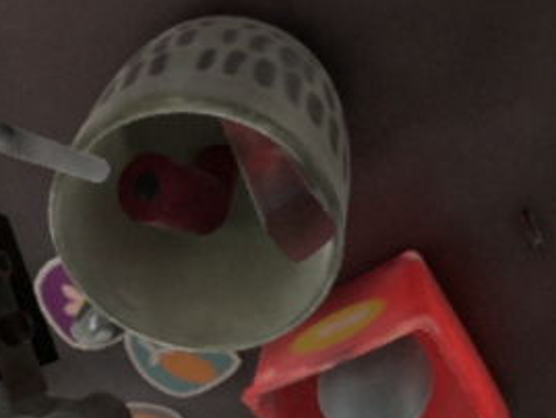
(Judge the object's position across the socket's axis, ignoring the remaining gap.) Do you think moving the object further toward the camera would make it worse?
Yes
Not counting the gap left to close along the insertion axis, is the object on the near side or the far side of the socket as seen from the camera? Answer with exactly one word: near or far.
near
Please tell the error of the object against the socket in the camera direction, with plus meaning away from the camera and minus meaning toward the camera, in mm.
-9.6 mm
